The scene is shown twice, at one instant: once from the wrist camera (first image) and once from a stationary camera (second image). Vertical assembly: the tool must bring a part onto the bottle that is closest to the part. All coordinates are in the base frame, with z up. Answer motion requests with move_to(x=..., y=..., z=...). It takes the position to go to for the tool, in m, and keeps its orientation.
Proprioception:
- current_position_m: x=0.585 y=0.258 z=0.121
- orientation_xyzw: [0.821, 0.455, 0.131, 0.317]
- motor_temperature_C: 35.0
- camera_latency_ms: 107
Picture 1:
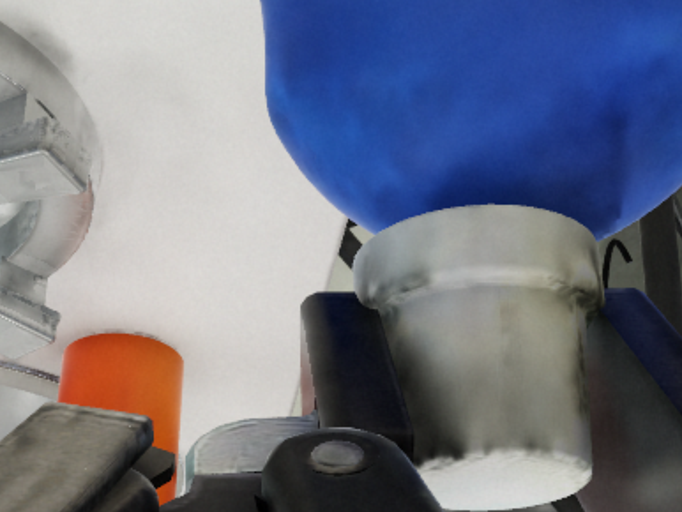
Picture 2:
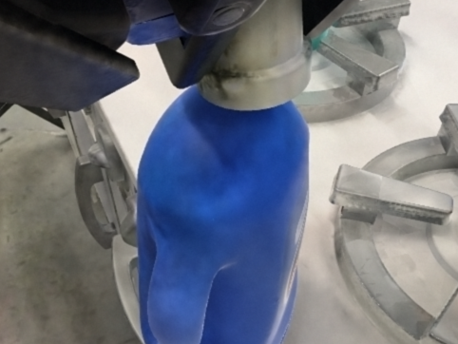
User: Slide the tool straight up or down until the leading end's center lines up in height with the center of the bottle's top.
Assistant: move_to(x=0.585, y=0.258, z=0.116)
